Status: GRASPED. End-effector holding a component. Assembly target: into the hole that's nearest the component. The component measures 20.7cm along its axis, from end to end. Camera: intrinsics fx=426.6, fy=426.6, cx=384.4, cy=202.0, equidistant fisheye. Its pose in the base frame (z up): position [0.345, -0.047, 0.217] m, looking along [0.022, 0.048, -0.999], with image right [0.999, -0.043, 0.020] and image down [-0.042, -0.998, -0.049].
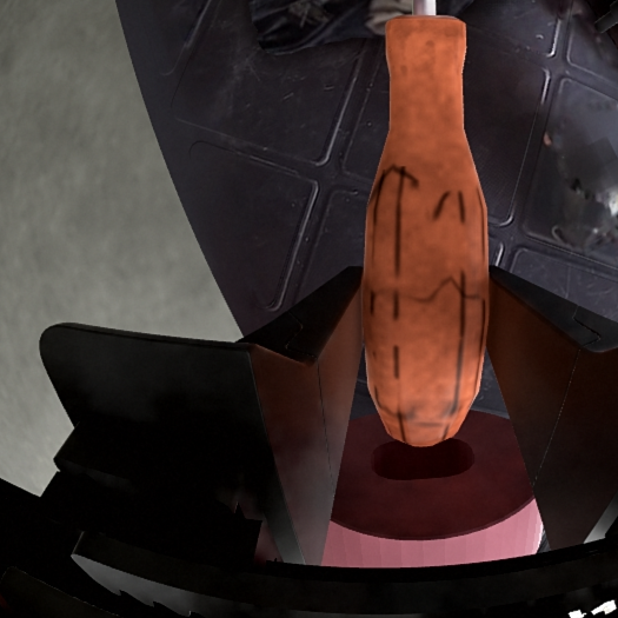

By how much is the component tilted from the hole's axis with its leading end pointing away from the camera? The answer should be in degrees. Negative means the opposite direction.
+8
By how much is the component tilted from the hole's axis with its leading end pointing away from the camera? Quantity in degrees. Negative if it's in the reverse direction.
+8
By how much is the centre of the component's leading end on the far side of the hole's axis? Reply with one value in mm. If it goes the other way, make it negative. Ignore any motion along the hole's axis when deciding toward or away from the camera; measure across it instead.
-8.5
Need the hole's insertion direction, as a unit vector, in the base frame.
[0.01, -1.00, 0.00]
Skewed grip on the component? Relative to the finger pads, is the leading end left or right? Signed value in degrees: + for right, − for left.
0
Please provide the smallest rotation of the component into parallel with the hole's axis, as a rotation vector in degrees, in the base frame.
[-8, 0, 3]
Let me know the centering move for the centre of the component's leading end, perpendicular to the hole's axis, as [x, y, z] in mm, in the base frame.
[0.7, 0.0, -8.5]
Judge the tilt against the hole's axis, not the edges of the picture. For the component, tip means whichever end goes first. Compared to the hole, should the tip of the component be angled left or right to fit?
Right.
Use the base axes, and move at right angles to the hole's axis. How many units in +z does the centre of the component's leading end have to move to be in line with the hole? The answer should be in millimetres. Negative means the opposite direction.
-8.5
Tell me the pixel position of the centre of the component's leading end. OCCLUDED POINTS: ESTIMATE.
(421, 436)
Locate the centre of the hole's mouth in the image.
(422, 457)
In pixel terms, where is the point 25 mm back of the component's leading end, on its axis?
(424, 359)
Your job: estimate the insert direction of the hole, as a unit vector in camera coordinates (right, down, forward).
[0.05, 1.00, -0.05]
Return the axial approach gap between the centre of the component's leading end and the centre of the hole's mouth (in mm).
12.6 mm
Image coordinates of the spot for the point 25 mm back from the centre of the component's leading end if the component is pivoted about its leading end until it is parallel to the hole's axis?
(418, 354)
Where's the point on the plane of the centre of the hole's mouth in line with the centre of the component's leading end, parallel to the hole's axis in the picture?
(422, 471)
